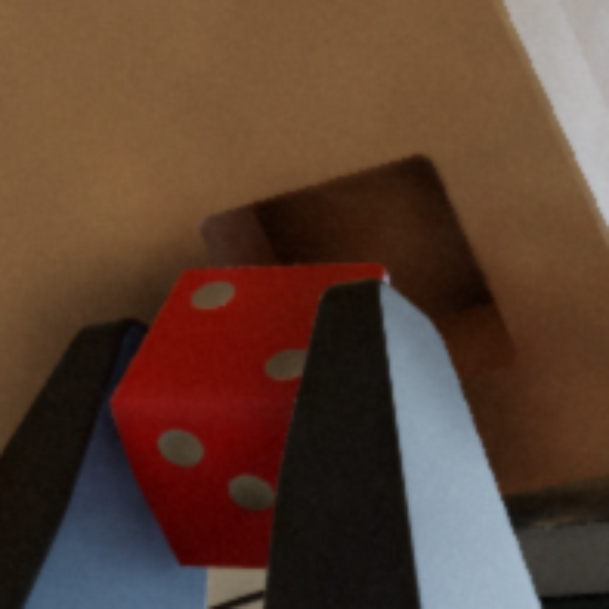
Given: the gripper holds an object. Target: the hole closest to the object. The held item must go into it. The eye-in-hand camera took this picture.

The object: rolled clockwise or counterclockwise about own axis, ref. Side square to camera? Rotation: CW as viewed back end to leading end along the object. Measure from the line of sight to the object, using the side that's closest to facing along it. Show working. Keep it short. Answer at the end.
Across its leading end, its midline runs from (201, 346) to (409, 343)
Square to the camera, that would run from (201, 299) to (405, 390)
So it's rolled about 32° counterclockwise
=> counterclockwise
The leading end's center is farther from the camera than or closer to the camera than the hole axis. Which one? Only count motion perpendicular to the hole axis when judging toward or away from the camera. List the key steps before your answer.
Leading end at (303, 345), hole at (356, 290)
Gap along the axis ≈ 2.4 mm
Pushed straight in, it lands at (311, 325)
Its miss has a component of 48.9 px farther from the camera
Scale that way ≈ 11.24 px/mm
Offset = 48.9 / 11.24 = 4.4 mm
=> farther
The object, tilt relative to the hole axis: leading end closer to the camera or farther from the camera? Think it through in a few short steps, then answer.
Leading end at (303, 345)
10 mm back along its center line: (262, 440)
If it were straight, that would be at (266, 434)
The difference has a component of 7.6 px farther from the camera
At about 11.52 px/mm, that's 7.6 / 11.52 = 0.7 mm
Its back end leans asin(0.7 / 10) = 4° that way, so its leading end points closer to the camera
=> closer
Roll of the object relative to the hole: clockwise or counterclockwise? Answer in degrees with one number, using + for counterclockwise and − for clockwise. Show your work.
Across its leading end, its midline runs from (201, 346) to (409, 343)
Matched to the hole, that would run from (210, 365) to (401, 323)
So it's rolled about 13° clockwise
=> -13
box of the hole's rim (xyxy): [187, 151, 529, 417]
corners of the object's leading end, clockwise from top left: (174, 264), (385, 257), (431, 425), (227, 425)
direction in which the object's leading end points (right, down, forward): [0.30, -0.47, 0.83]
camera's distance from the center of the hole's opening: 13.2 cm
